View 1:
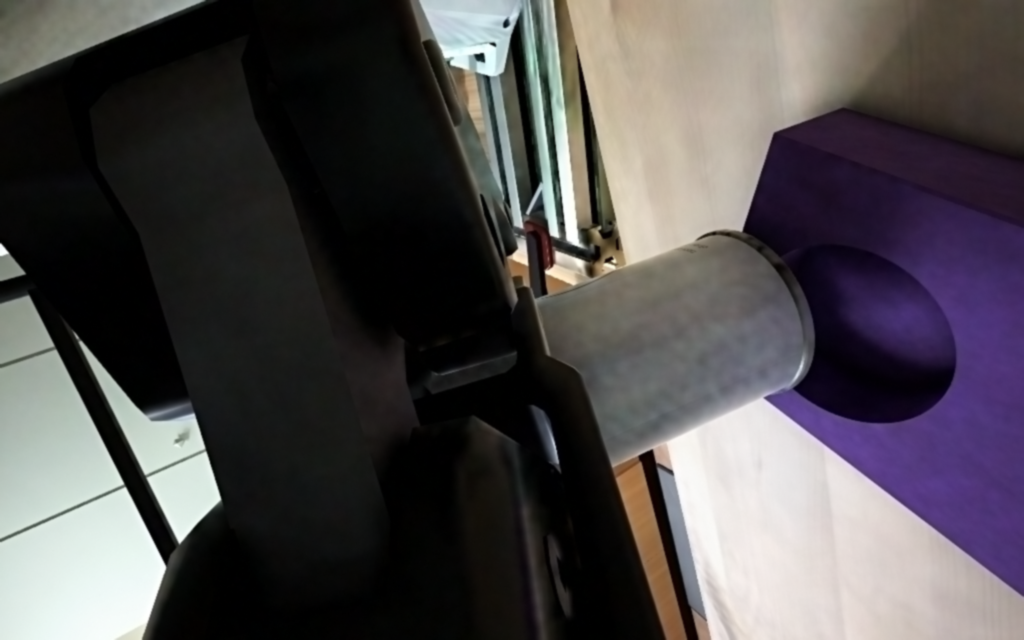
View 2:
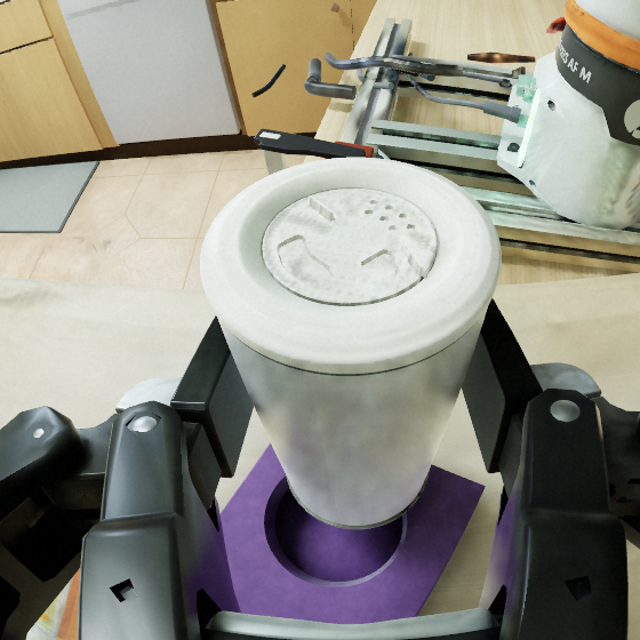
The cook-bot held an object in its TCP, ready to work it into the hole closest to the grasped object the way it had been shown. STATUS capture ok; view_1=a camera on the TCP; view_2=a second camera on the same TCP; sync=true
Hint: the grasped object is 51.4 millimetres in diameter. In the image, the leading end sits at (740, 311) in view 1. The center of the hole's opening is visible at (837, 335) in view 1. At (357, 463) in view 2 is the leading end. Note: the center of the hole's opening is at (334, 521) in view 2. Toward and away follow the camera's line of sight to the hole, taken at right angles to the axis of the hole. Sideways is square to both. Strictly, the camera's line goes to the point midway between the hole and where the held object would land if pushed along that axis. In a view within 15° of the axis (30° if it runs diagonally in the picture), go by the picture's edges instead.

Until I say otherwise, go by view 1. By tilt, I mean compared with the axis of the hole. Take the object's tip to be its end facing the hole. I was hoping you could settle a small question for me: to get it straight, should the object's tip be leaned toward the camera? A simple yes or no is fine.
No
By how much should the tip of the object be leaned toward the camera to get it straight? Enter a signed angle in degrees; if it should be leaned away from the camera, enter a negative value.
-8°
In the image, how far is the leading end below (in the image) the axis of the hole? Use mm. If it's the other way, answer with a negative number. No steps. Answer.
-19.3
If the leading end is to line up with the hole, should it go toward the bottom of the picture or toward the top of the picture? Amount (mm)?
Down, 19.3 mm
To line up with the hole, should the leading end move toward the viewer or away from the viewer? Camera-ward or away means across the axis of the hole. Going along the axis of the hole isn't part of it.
Toward
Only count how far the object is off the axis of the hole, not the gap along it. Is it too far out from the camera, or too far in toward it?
Too far out from the camera, 13.4 mm.
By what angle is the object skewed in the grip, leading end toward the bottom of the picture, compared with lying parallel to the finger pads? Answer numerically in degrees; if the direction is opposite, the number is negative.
+1
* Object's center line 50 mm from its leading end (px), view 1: (595, 371)
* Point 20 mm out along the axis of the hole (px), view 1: (790, 366)
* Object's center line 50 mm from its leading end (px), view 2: (355, 402)
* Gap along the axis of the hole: 9.4 mm
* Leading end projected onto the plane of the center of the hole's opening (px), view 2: (357, 467)
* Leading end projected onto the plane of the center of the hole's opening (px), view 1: (761, 300)
